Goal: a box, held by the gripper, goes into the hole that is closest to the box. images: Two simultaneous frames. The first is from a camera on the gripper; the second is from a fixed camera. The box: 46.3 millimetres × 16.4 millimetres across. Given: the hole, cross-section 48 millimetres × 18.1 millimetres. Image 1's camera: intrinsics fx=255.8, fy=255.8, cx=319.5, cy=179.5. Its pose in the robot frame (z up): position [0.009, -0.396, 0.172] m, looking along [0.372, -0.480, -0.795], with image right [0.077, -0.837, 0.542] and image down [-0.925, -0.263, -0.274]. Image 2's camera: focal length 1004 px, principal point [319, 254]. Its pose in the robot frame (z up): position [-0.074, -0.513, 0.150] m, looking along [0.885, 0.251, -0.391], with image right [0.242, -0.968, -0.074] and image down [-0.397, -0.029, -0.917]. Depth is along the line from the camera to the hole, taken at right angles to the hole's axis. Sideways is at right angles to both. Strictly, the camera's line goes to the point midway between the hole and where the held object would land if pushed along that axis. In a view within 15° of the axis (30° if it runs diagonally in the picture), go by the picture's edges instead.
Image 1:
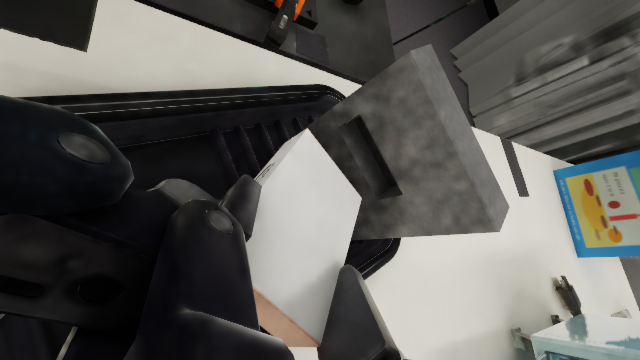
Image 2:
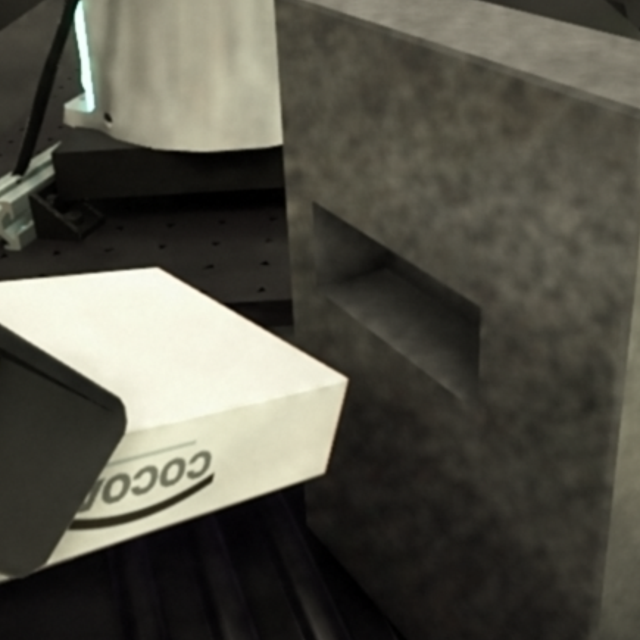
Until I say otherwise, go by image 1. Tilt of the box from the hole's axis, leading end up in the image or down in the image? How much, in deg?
up, 18 degrees
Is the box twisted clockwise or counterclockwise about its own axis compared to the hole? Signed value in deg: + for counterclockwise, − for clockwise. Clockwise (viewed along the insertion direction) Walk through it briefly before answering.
Across its leading end, its midline runs from [295, 135] to [349, 202]
Matched to the hole, that would run from [294, 136] to [350, 202]
So it's rolled about 2° clockwise
Answer: -2
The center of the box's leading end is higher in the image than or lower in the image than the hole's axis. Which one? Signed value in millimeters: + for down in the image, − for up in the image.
-9.2
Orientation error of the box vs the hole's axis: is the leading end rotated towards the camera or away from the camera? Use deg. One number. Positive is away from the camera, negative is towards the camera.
15
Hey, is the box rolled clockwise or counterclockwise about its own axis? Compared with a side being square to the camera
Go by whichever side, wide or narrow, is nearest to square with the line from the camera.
clockwise
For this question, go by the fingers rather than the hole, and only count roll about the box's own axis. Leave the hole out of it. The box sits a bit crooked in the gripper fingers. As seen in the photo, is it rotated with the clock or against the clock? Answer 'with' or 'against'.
with
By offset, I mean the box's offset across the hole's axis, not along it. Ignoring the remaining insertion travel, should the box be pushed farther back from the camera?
No.
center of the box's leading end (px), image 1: [324, 171]
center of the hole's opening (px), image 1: [369, 160]
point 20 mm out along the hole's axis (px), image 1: [347, 176]
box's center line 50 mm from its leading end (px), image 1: [285, 247]
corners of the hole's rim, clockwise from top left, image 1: [337, 127], [359, 114], [403, 194], [377, 200]
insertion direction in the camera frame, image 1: [0.65, -0.46, 0.60]
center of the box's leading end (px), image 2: [235, 363]
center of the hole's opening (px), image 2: [387, 296]
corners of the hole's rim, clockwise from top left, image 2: [312, 200], [480, 307], [477, 412], [316, 289]
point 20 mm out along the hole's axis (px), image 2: [281, 331]
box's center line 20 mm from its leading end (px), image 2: [138, 382]
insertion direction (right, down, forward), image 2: [0.86, -0.26, 0.44]
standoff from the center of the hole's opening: 24.7 mm
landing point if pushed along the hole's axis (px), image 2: [362, 320]
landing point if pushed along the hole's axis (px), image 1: [352, 152]
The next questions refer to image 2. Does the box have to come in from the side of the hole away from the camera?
Yes
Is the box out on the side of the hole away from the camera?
Yes
